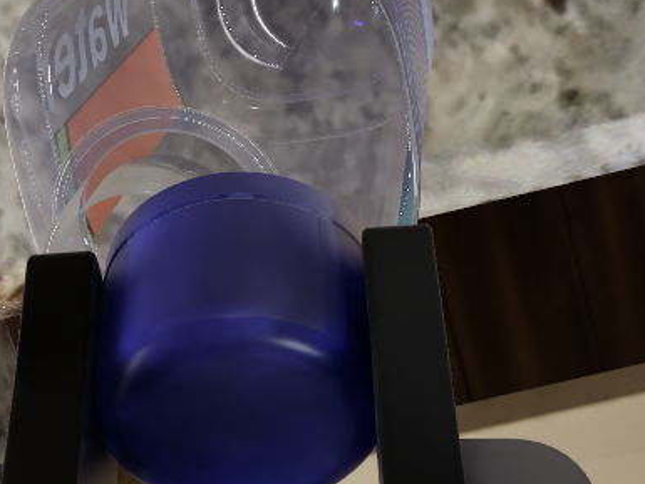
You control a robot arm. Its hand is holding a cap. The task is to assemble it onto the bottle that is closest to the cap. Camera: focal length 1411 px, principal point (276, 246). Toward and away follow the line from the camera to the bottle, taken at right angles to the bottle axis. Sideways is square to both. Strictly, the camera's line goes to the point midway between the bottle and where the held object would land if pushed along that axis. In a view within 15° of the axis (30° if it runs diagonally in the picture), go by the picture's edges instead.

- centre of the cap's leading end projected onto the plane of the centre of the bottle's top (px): (254, 241)
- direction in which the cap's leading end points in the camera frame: [-0.02, -0.66, 0.75]
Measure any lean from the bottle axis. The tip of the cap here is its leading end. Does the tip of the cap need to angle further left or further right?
Further right
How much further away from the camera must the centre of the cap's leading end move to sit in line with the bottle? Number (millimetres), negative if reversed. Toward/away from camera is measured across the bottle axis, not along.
+11
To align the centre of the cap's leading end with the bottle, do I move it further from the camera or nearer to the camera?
further
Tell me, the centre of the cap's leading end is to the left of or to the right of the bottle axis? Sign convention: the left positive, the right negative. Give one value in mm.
-11
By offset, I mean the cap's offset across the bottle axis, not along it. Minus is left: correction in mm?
-11 mm
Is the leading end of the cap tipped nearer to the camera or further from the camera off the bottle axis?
nearer
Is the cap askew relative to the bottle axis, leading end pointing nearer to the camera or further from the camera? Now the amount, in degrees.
nearer, 15°
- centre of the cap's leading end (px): (241, 276)
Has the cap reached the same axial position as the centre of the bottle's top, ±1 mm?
no
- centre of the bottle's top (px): (140, 277)
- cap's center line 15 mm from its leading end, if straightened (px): (220, 331)
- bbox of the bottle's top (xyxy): [41, 180, 241, 368]
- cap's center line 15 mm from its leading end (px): (241, 372)
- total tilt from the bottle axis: 21°
